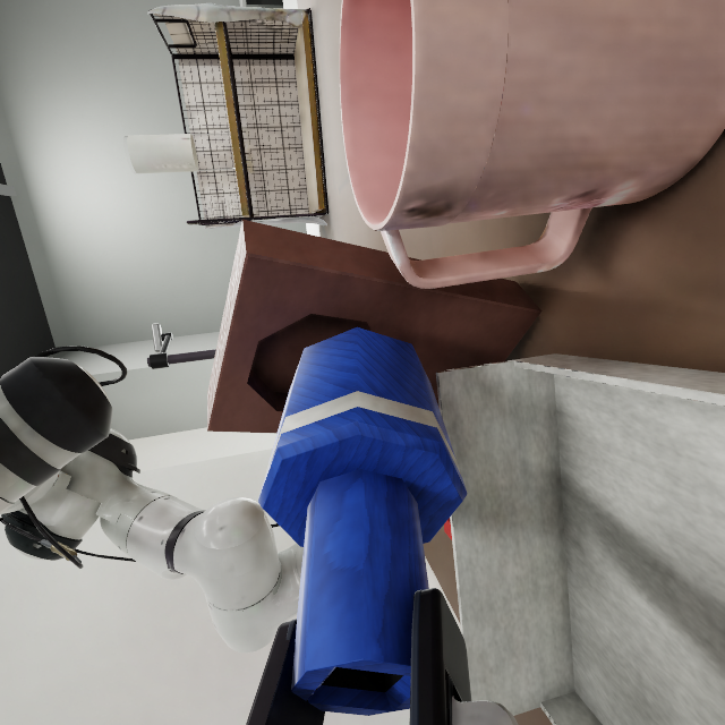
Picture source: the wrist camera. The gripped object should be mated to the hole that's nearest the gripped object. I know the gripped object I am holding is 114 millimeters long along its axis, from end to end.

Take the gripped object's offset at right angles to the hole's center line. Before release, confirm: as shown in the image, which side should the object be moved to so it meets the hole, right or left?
Left

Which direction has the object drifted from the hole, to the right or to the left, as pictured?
It has drifted to the right.

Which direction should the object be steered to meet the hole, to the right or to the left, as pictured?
It should be steered to the left.

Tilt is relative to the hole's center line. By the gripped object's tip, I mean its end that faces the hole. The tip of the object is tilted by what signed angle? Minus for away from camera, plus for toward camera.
-10.5°

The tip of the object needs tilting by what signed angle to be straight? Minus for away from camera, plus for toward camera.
+10.5°

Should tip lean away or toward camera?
toward

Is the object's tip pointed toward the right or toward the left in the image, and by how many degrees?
Toward the right, 11.4°

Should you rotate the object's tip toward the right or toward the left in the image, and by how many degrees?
Toward the left, 11.4°

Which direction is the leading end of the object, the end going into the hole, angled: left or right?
right
